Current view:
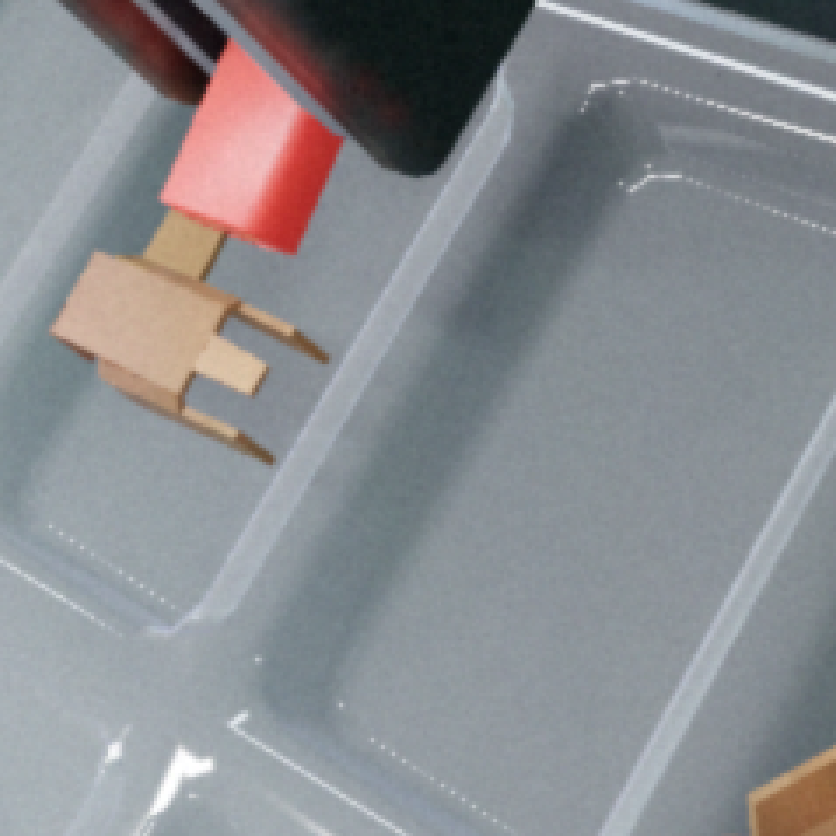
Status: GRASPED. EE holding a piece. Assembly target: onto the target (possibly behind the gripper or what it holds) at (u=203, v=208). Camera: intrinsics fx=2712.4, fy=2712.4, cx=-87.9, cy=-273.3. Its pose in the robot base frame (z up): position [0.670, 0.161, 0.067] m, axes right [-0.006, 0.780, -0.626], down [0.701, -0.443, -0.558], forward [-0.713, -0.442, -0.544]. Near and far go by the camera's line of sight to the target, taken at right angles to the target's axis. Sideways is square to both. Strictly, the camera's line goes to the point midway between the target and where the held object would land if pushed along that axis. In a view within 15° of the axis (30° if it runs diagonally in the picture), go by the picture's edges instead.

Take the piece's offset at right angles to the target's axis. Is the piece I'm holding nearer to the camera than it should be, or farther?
It's nearer than it should be.
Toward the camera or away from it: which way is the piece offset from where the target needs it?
Toward
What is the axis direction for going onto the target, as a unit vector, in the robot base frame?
[0.00, 0.00, -1.00]
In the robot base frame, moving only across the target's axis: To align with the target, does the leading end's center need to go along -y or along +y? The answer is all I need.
-y
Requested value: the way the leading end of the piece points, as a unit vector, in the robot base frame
[-0.09, 0.09, -0.99]
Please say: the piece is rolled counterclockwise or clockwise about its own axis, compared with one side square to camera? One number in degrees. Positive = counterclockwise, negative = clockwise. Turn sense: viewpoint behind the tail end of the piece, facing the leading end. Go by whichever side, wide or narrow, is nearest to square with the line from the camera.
+9.6
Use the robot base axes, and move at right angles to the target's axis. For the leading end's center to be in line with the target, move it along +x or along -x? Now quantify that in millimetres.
-x, 2.9 mm
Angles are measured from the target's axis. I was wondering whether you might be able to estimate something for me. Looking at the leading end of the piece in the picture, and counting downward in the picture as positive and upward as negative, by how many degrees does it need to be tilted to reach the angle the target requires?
+7.1°
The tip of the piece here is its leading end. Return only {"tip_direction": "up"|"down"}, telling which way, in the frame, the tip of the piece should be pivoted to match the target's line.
{"tip_direction": "down"}
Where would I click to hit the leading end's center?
(293, 148)
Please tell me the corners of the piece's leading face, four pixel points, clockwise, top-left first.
(281, 37), (389, 67), (305, 265), (200, 227)
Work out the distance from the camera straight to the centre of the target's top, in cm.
15.5 cm
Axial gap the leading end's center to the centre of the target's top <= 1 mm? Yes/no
no
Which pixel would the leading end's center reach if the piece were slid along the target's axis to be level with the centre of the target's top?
(345, 192)
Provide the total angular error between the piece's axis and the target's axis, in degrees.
7.2°
